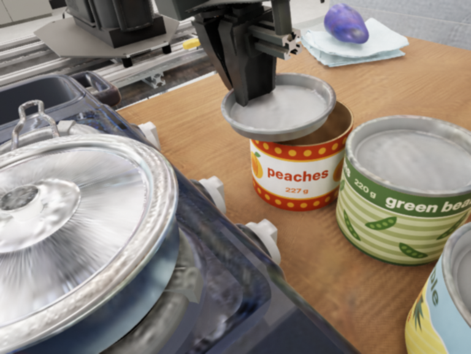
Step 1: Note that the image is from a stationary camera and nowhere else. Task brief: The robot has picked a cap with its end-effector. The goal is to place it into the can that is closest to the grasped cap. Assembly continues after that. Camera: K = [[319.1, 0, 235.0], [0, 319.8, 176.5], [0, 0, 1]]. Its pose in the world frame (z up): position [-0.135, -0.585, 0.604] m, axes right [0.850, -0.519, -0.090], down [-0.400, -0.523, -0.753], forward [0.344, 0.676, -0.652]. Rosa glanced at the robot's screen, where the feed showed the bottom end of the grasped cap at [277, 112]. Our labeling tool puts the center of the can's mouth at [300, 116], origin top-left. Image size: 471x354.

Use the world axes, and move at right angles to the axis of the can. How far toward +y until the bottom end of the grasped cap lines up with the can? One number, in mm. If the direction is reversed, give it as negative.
-1
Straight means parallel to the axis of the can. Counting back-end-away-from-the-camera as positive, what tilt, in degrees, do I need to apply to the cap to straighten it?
2 degrees
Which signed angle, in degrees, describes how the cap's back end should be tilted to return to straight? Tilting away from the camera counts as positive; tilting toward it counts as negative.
+2°
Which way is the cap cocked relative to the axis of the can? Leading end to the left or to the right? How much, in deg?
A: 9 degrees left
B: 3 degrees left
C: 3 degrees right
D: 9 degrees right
C
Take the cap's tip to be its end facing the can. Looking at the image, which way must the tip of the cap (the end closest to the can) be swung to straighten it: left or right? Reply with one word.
left
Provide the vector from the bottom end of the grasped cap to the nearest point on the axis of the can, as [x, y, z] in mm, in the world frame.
[16.8, -1.1, 0.0]
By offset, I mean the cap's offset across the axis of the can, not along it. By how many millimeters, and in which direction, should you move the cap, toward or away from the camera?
10 mm away from the camera
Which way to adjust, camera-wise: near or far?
Far.
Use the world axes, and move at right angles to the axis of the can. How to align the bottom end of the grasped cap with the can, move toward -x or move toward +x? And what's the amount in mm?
17 mm +x
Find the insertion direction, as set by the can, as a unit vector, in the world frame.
[0.00, 0.00, -1.00]
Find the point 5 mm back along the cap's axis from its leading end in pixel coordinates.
[277, 104]
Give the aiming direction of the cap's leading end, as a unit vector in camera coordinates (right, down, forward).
[0.15, 0.73, 0.66]
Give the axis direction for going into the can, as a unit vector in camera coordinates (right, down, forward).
[0.09, 0.75, 0.65]
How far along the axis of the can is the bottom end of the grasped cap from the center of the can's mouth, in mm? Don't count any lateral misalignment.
9 mm
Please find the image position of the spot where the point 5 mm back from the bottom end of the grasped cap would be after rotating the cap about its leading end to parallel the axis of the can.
[277, 104]
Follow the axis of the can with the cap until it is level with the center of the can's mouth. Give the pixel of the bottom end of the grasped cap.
[277, 125]
